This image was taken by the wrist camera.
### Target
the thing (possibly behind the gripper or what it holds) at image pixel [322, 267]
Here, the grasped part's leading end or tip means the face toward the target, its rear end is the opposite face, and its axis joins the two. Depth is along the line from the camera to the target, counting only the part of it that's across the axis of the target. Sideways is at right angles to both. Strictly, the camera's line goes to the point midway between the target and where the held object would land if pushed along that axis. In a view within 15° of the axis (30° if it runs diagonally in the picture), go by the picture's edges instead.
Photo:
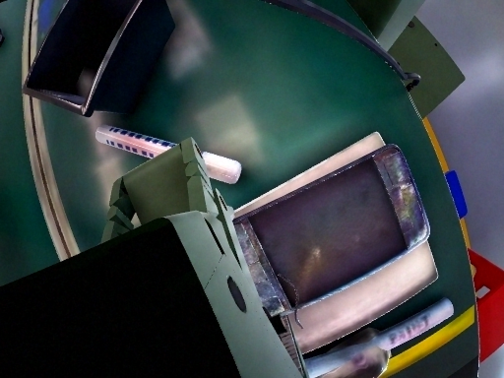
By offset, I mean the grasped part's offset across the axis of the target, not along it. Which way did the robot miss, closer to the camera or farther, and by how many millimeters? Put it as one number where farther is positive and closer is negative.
-20.2 mm
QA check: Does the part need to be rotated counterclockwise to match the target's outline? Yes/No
Yes
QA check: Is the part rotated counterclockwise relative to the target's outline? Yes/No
No
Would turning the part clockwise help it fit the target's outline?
No.
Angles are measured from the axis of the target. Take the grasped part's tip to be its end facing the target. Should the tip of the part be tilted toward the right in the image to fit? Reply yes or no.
yes
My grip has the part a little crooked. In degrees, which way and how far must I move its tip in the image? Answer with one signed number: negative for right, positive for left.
-3°
